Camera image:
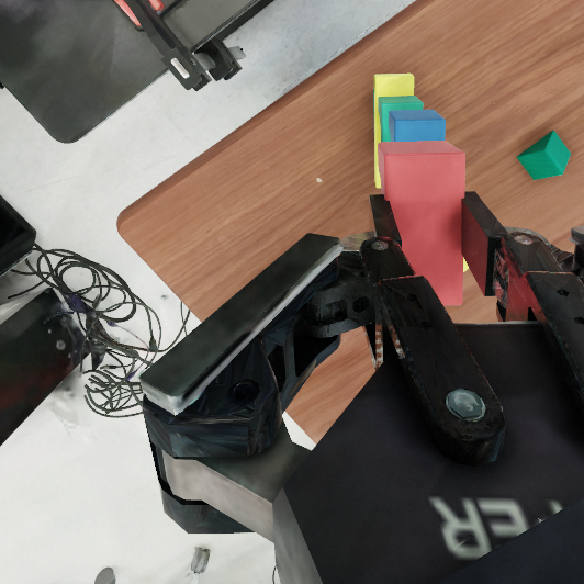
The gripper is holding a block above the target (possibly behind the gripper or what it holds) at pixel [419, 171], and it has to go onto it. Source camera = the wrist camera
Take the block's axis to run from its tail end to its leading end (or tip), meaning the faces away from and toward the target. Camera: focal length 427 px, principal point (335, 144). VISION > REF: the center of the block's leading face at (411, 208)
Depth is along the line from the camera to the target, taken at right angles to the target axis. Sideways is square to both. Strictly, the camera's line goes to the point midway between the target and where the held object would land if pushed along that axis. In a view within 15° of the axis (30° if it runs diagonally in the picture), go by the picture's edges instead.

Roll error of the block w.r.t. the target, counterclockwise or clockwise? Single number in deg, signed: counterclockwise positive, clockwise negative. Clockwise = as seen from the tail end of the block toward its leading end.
0
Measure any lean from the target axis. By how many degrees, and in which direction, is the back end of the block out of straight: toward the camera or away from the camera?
6°, toward the camera
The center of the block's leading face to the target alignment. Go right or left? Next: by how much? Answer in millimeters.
right, 11 mm
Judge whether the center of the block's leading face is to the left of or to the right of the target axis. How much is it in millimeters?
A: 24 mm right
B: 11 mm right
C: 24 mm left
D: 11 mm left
D
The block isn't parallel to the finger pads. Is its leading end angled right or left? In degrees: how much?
0°
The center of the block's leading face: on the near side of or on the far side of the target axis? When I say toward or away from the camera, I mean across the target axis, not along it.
near side
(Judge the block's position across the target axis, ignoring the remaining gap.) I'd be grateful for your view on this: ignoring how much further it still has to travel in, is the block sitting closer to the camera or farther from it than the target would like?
closer
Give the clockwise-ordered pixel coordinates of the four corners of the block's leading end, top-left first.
(377, 141), (446, 139), (444, 271), (379, 273)
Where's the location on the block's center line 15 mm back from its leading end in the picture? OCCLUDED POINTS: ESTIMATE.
(417, 219)
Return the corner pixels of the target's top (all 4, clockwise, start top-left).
(394, 120), (446, 118), (442, 218), (393, 219)
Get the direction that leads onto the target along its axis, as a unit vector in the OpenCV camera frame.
[0.00, -0.28, 0.96]
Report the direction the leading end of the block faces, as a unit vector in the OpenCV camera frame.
[0.01, -0.16, 0.99]
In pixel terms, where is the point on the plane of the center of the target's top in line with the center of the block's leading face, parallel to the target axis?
(394, 165)
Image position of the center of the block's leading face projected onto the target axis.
(444, 215)
